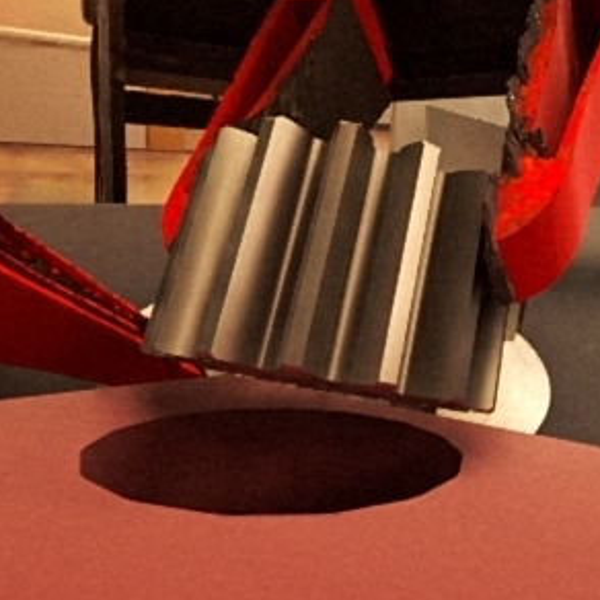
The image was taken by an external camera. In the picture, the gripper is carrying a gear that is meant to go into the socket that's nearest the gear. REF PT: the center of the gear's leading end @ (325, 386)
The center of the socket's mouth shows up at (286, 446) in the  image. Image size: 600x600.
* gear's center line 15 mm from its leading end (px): (351, 269)
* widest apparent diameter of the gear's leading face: 359 px
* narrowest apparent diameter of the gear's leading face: 16 px
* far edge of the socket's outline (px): (293, 408)
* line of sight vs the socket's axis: 75°
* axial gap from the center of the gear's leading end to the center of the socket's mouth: 7.8 mm
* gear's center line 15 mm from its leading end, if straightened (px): (336, 264)
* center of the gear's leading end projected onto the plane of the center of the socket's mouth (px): (319, 451)

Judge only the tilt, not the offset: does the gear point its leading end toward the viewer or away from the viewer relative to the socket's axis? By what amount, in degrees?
12° toward

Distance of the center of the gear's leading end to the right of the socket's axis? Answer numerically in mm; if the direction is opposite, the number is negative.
4.1

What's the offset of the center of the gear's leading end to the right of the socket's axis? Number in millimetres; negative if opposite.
4.1

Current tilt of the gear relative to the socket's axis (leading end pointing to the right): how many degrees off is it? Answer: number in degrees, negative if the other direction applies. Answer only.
-8

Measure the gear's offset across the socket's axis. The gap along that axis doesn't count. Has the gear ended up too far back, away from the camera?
No

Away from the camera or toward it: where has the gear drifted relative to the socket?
Toward it
